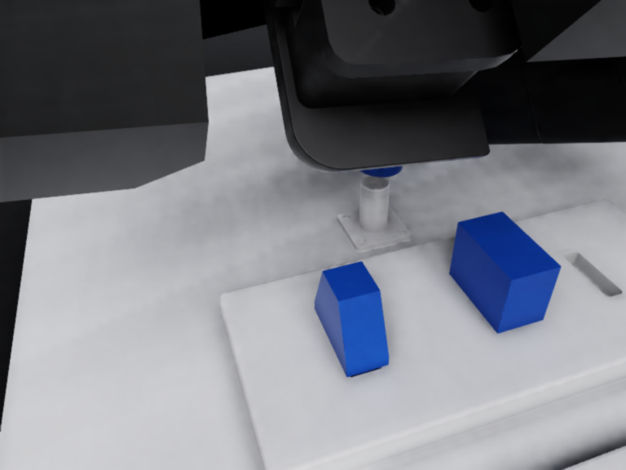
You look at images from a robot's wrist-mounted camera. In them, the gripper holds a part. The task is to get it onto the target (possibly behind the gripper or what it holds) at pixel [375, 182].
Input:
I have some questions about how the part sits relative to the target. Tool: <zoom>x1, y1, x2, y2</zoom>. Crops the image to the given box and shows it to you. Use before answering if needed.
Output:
<zoom>320, 100, 420, 200</zoom>
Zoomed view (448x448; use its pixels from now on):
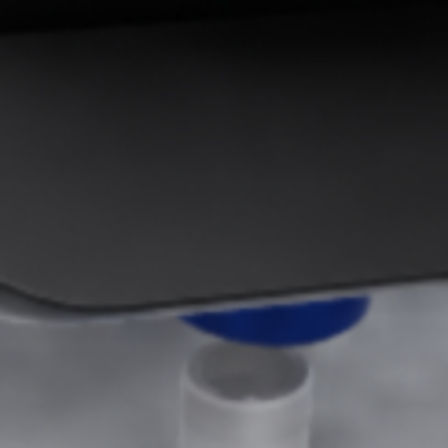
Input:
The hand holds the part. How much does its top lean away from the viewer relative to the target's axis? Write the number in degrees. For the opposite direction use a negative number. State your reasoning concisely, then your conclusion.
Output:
Bottom at (259, 290)
10 mm back along its center line: (280, 150)
If it were straight, that would be at (266, 149)
The difference has a component of 0.2 px toward the viewer
At about 7.62 px/mm, that's 0.2 / 7.62 = 0.0 mm
Its top leans asin(0.0 / 10) = 0° that way
So: 0
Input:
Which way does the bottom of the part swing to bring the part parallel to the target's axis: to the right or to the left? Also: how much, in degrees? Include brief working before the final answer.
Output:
Bottom at (259, 290)
10 mm back along its center line: (280, 150)
If it were straight, that would be at (266, 149)
The difference has a component of 14.5 px to the right
At about 16.36 px/mm, that's 14.5 / 16.36 = 0.9 mm
Its top leans asin(0.9 / 10) = 5° that way, so its bottom points to the left
So: 5° right
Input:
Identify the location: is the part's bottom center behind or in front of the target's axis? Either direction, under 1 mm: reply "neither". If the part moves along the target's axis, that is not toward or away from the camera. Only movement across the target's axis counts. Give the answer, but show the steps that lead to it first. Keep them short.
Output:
Bottom at (259, 290), target at (247, 368)
Gap along the axis ≈ 2.8 mm
Pushed straight on, it lands at (257, 328)
Its miss has a component of 41.0 px away from the viewer
Scale that way ≈ 8.32 px/mm
Offset = 41.0 / 8.32 = 4.9 mm
So: behind
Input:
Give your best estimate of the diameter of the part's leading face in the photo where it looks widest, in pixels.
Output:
223
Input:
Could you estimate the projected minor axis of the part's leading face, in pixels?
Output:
114
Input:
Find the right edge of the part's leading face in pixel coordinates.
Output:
(370, 303)
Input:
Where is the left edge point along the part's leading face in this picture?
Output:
(148, 278)
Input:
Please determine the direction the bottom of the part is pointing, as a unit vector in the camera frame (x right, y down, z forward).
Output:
[-0.06, 0.78, 0.62]
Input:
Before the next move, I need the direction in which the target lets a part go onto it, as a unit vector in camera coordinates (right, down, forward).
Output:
[0.03, 0.79, 0.62]
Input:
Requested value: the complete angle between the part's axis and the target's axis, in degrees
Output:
5
